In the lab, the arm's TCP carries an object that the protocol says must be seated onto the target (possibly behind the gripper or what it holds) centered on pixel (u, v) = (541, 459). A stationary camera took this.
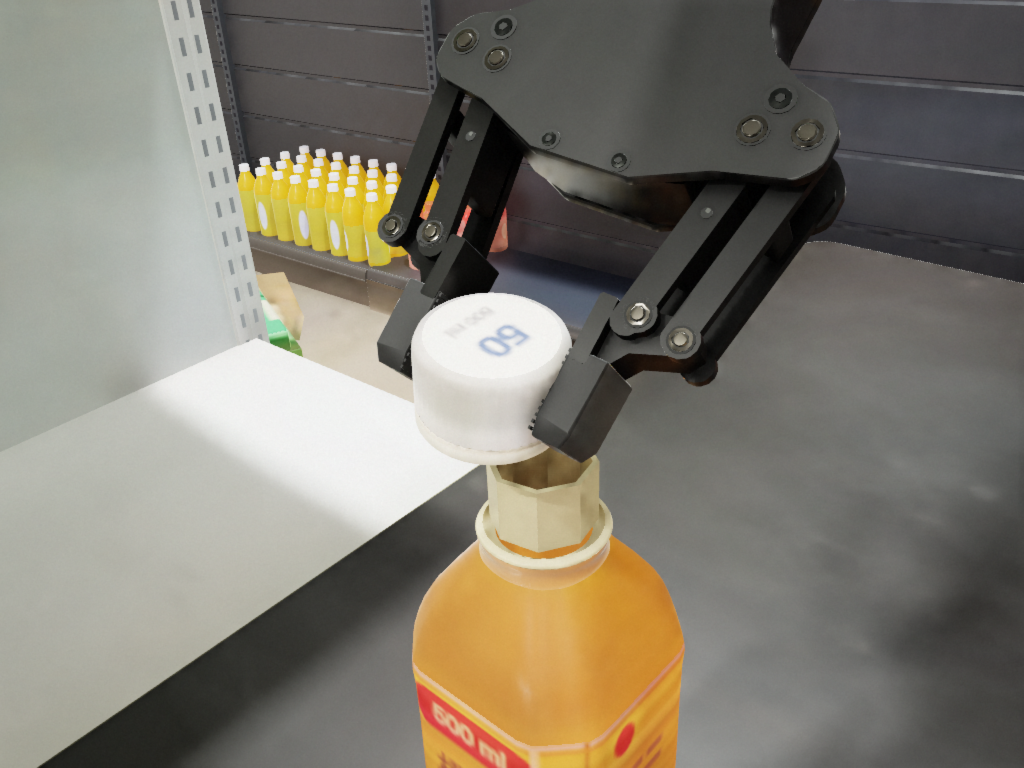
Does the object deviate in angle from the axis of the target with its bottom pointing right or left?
Left

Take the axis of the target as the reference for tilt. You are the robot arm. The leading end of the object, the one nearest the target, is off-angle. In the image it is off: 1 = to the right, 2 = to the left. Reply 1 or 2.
2

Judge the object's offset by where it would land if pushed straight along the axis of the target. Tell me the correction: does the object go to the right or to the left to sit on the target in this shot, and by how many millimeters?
To the right, 10.7 millimeters

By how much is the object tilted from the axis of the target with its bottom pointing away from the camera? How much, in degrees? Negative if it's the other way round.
10

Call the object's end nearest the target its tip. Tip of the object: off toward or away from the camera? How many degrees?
Away, 10°

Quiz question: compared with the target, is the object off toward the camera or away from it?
Toward it

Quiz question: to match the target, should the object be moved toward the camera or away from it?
Away from it

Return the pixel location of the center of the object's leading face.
[491, 411]

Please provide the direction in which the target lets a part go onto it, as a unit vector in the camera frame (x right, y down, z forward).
[0.04, 0.86, 0.50]

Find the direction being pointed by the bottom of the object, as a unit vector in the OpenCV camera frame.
[-0.02, 0.76, 0.64]

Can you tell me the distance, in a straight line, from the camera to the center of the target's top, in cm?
21.3 cm

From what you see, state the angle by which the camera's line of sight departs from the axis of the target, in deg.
55

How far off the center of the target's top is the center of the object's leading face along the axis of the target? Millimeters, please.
20.4 mm

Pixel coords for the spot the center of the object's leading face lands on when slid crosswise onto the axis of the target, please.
[539, 383]

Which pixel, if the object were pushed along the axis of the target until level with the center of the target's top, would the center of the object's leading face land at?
[496, 489]
